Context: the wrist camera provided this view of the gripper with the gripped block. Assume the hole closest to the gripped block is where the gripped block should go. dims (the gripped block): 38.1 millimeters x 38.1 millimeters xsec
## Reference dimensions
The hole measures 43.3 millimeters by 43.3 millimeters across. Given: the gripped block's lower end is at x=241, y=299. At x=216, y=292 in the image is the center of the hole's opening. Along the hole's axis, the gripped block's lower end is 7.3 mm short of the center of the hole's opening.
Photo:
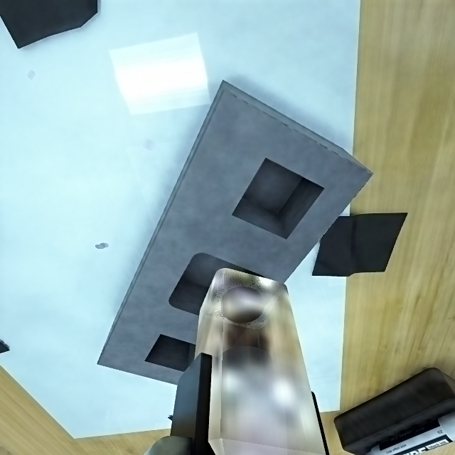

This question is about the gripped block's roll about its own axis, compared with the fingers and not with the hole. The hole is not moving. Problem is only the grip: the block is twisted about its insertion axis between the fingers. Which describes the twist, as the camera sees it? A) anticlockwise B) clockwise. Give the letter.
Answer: A
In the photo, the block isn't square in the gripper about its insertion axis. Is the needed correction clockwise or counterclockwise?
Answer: Clockwise
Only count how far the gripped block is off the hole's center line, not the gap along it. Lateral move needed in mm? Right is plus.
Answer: -13.7 mm
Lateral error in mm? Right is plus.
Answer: 13.7 mm
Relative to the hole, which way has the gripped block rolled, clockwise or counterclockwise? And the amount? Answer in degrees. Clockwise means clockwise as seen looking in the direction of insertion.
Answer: counterclockwise, 8.5°
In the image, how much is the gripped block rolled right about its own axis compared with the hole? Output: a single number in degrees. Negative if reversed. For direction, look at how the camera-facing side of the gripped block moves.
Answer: -8.5
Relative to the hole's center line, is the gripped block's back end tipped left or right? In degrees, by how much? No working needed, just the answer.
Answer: left, 1.3°
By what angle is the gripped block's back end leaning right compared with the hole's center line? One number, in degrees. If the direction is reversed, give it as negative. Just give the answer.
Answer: -1.3
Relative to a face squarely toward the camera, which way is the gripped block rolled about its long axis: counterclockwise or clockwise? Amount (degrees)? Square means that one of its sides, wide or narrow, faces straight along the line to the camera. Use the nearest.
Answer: clockwise, 22.2°
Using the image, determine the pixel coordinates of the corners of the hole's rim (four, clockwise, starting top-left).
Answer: x=196, y=249, x=270, y=278, x=232, y=326, x=165, y=304
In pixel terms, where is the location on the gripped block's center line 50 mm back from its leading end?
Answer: x=246, y=397
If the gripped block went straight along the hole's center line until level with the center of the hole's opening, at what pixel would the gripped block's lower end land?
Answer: x=241, y=290
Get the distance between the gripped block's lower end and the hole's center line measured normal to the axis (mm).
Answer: 13.7 mm
